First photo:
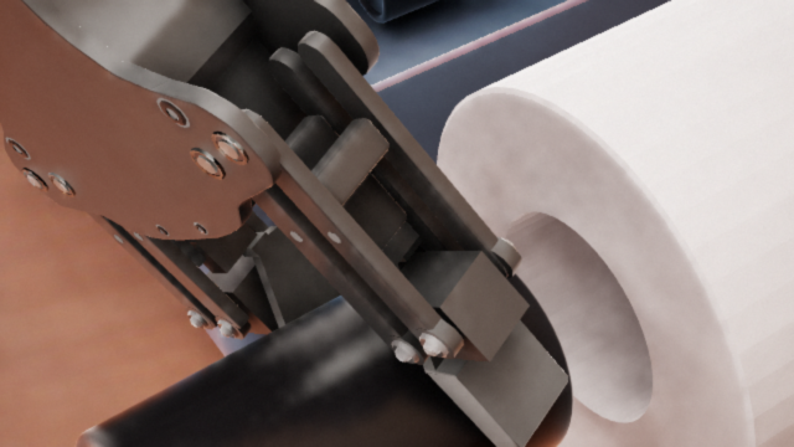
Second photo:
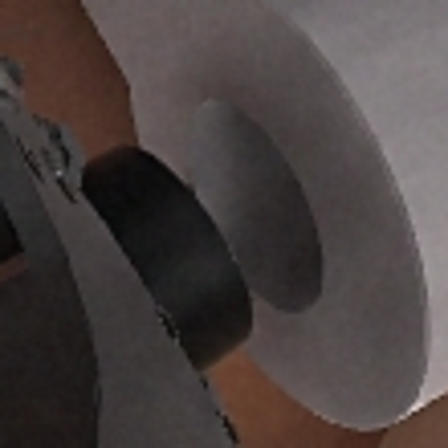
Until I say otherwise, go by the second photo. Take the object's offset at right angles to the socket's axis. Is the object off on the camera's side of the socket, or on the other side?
the camera's side
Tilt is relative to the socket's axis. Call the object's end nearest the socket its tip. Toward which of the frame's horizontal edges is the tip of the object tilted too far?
Toward the top edge
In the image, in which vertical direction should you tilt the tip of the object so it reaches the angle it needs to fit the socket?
Down
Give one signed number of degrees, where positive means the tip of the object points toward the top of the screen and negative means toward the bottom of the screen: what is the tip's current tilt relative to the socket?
7
